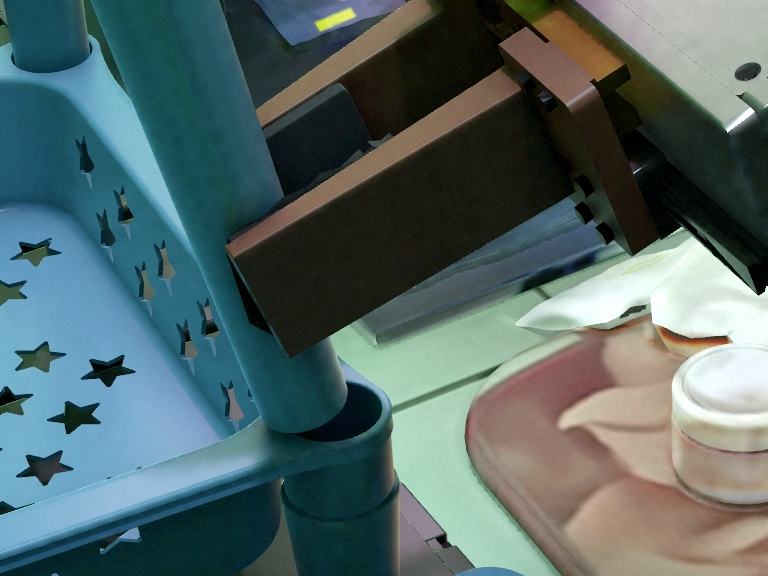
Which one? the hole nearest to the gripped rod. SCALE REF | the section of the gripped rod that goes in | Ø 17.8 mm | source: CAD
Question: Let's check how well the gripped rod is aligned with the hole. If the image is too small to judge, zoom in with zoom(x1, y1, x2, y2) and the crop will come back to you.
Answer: zoom(90, 130, 480, 520)
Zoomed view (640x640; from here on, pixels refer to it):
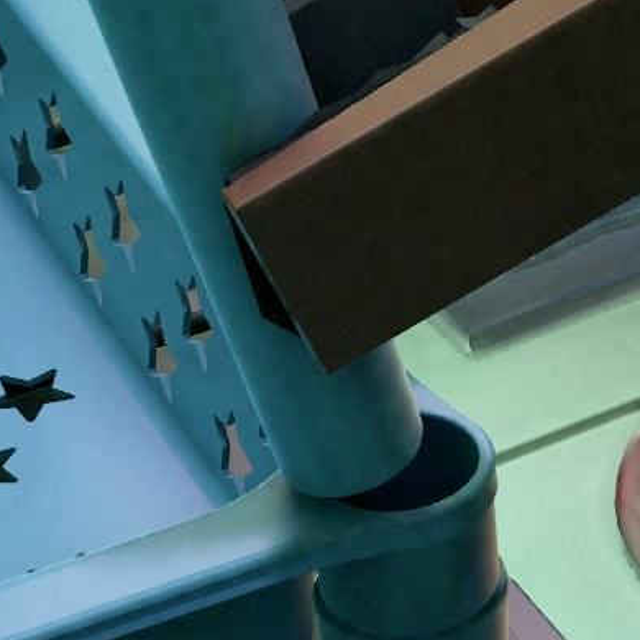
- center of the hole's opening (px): (397, 459)
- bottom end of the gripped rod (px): (353, 451)
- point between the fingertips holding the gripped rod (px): (231, 218)
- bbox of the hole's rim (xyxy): [315, 411, 478, 510]
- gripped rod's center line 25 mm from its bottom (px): (294, 291)
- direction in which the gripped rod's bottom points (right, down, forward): [0.25, 0.76, 0.60]
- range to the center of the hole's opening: 53.1 cm
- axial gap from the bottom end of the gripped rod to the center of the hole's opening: 3 mm
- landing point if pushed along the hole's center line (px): (355, 470)
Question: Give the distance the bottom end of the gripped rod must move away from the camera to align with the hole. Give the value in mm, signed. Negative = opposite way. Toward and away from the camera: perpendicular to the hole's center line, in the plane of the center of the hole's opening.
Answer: 1
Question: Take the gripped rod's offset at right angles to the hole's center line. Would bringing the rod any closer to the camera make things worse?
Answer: Yes
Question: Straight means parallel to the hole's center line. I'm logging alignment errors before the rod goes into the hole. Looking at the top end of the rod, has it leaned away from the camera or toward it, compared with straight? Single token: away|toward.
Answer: toward
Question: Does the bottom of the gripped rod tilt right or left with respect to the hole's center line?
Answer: right
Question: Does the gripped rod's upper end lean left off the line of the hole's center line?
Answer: yes
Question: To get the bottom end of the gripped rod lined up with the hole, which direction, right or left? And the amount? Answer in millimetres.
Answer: 5 mm right
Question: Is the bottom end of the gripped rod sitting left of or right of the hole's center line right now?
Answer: left
